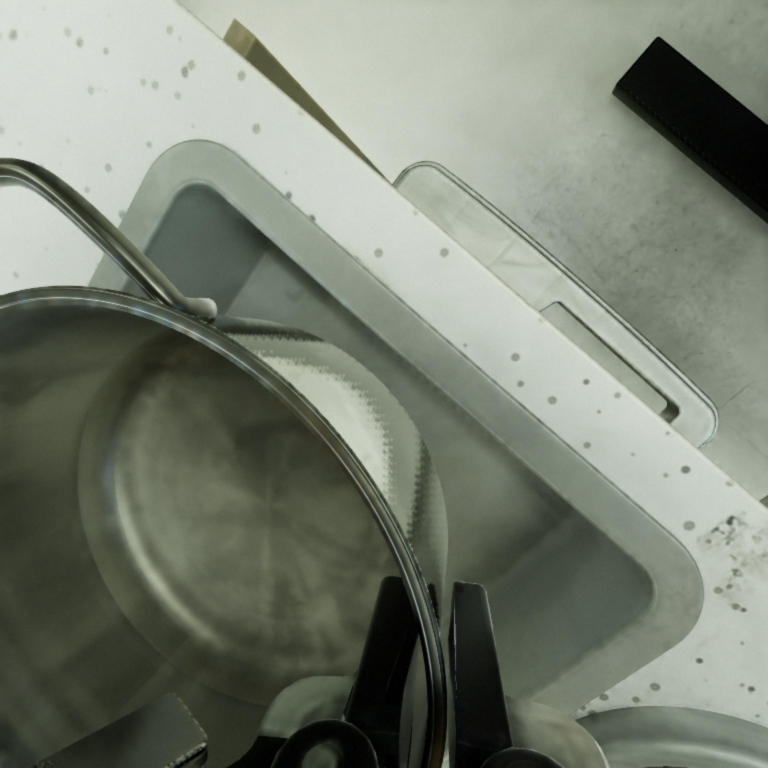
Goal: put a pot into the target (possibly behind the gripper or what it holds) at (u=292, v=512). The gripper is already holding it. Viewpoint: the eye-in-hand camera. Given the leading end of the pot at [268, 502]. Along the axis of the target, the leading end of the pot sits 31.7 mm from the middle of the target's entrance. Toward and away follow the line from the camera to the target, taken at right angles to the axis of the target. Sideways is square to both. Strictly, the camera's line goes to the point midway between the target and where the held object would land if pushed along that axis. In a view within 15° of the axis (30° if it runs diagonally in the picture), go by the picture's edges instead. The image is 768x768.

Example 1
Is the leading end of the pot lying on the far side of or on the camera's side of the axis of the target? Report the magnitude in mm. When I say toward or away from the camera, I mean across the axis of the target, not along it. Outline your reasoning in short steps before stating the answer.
Leading end at [268, 502], target at [292, 512]
Gap along the axis ≈ 31.7 mm
Pushed straight in, it lands at [308, 466]
Its miss has a component of 43.0 px towards the camera
Scale that way ≈ 2.15 px/mm
Offset = 43.0 / 2.15 = 20.0 mm
Final answer: Camera's side, 20.0 mm

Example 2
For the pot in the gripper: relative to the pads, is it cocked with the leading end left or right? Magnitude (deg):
Right, 7 degrees

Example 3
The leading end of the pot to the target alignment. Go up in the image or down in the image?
Down

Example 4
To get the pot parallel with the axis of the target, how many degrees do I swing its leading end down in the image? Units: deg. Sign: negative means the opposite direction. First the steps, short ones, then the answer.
Leading end at [268, 502]
50 mm back along its center line: [148, 599]
If it were straight, that would be at [150, 605]
The difference has a component of 5.5 px up in the image
At about 4.68 px/mm, that's 5.5 / 4.68 = 1.2 mm
Its rear end leans asin(1.2 / 50) = 1° that way, so its leading end points down in the image
Final answer: -1
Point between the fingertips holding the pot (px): [435, 618]
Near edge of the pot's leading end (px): [378, 395]
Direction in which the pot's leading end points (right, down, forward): [0.26, -0.16, 0.95]
